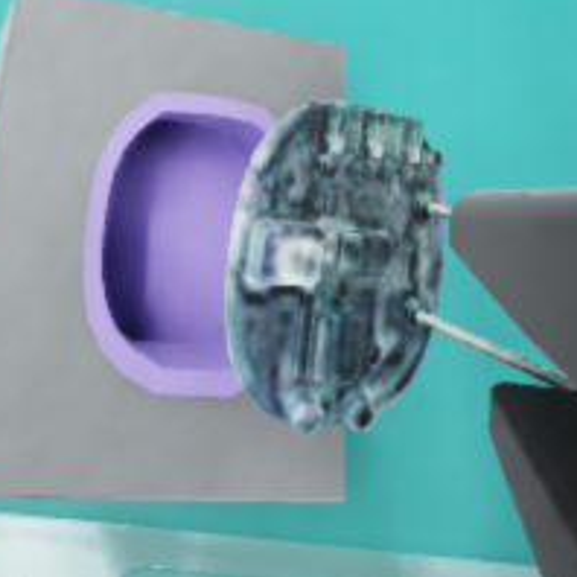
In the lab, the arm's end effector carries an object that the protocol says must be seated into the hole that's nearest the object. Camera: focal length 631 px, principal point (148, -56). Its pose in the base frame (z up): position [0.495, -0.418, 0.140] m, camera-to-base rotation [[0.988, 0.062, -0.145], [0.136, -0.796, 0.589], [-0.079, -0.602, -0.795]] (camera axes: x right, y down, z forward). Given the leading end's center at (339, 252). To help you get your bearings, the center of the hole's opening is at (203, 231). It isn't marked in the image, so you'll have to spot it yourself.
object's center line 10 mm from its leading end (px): (441, 305)
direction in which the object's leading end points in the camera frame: [-0.40, 0.09, 0.91]
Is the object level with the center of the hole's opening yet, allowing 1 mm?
no
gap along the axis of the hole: 29 mm
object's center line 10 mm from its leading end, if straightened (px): (423, 270)
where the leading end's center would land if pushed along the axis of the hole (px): (205, 224)
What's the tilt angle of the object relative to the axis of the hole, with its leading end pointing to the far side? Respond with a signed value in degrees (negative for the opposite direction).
-10
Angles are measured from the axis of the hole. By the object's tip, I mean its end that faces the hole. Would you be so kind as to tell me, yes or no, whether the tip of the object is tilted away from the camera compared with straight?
No
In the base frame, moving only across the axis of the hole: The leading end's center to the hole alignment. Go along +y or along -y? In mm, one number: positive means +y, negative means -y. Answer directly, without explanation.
-1
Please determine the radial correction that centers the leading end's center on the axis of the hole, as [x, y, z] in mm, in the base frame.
[-0.1, -0.8, -0.2]
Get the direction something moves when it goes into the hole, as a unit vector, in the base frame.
[-0.39, 0.24, -0.89]
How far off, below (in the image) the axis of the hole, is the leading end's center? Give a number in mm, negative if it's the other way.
-1
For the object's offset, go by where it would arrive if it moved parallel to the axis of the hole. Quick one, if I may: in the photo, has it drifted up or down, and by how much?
Up, 1 mm
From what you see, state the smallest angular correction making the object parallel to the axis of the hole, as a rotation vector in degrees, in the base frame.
[-11, -10, 2]
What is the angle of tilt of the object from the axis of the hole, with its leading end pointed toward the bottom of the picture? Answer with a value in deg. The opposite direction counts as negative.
-11
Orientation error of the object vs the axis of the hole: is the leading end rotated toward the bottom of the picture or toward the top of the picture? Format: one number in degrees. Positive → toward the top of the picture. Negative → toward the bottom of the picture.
11
